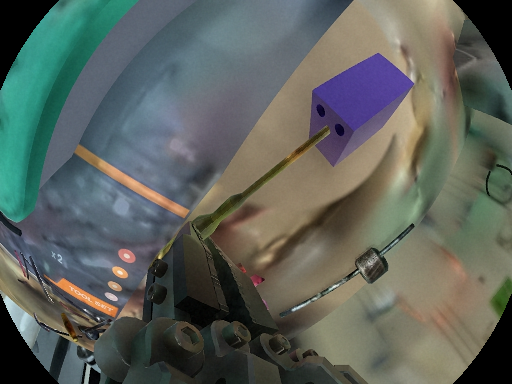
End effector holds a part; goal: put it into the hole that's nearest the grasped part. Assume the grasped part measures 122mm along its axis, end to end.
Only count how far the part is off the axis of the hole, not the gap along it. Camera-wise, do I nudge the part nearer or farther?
nearer

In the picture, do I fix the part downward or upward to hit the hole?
Fix it downward in the picture.

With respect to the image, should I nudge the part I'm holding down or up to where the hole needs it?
down

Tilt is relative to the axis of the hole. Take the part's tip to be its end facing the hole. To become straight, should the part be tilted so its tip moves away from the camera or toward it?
It should be tilted so its tip moves away from the camera.

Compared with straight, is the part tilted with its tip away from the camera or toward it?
It's tilted with its tip toward the camera.

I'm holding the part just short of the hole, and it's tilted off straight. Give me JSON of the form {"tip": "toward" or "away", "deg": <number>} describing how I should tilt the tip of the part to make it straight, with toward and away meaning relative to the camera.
{"tip": "away", "deg": 7}
